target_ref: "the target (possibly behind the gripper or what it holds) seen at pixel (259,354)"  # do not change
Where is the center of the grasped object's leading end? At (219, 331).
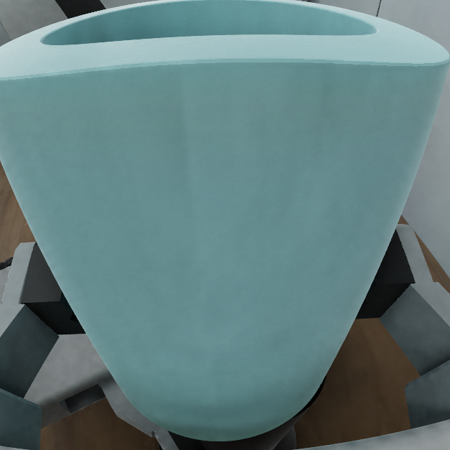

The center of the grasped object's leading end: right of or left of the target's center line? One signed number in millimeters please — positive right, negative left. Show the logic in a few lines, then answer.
Leading end at (219, 331), target at (259, 354)
Gap along the axis ≈ 8.9 mm
Pushed straight on, it lands at (217, 347)
Its miss has a component of 42.3 px left
Scale that way ≈ 3.29 px/mm
Offset = 42.3 / 3.29 = 12.9 mm
So: -12.9
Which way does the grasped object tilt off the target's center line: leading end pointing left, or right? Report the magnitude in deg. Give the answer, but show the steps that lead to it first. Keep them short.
Leading end at (219, 331)
50 mm back along its center line: (214, 180)
If it were straight, that would be at (241, 181)
The difference has a component of 26.1 px left
At about 5.56 px/mm, that's 26.1 / 5.56 = 4.7 mm
Its back end leans asin(4.7 / 50) = 5° that way, so its leading end points right
So: Right, 5°
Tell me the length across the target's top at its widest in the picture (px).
144 px
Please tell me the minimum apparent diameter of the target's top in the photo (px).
125 px
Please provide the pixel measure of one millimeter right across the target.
3.3
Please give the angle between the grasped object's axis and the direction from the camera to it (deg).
32°
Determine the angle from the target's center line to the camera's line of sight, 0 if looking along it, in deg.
30°
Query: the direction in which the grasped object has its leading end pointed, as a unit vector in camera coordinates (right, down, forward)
[0.01, 0.65, 0.76]
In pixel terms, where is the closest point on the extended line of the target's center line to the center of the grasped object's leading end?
(264, 339)
